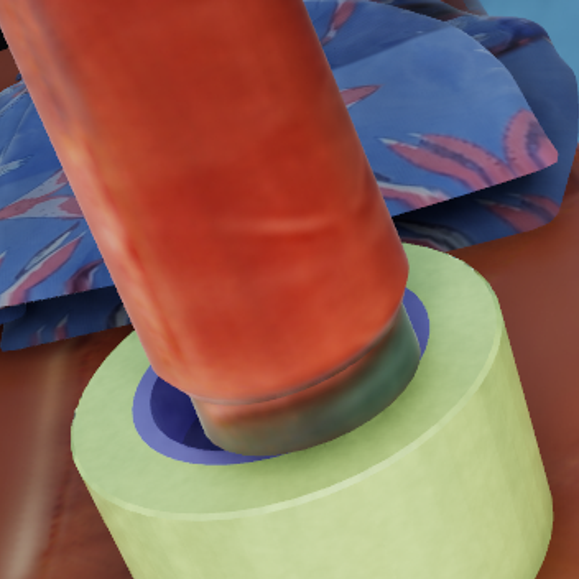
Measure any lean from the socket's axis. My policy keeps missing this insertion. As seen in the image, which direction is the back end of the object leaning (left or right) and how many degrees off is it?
Left, 2 degrees
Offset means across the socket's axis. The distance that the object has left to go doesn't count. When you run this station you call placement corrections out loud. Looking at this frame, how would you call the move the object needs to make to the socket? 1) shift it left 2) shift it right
1
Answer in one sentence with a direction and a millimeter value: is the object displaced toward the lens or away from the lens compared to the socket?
It is displaced 10.9 mm toward the lens.
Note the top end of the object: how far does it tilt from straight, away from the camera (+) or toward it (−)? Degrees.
3°
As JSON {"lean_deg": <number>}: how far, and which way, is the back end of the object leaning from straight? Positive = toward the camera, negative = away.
{"lean_deg": -3}
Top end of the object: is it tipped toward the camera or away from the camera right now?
away
